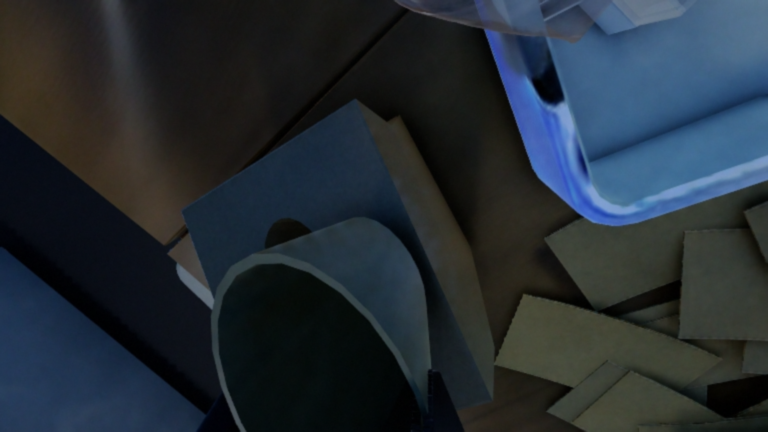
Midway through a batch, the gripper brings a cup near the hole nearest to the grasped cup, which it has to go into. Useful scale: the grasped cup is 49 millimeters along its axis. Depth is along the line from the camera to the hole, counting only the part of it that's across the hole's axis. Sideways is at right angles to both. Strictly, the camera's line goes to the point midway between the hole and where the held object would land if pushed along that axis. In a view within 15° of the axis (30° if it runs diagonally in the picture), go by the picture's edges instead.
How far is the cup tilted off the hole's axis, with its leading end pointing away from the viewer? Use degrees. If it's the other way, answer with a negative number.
6

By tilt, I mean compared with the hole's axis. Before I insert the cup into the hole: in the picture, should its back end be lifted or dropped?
Lifted

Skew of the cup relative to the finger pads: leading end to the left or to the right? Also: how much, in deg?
right, 1°

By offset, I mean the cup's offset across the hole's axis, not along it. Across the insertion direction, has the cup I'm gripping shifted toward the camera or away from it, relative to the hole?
It has shifted toward the camera.

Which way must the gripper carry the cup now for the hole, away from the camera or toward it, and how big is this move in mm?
Away from the camera, 29 mm.

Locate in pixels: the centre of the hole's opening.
(301, 279)

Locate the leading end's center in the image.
(380, 277)

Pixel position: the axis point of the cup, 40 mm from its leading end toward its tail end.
(339, 369)

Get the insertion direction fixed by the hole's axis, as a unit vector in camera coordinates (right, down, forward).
[0.33, -0.03, 0.94]

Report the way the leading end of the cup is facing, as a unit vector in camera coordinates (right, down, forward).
[0.15, -0.18, 0.97]

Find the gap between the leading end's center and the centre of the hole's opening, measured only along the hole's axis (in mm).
7 mm

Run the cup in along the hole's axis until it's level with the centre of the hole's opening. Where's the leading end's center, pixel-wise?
(388, 272)
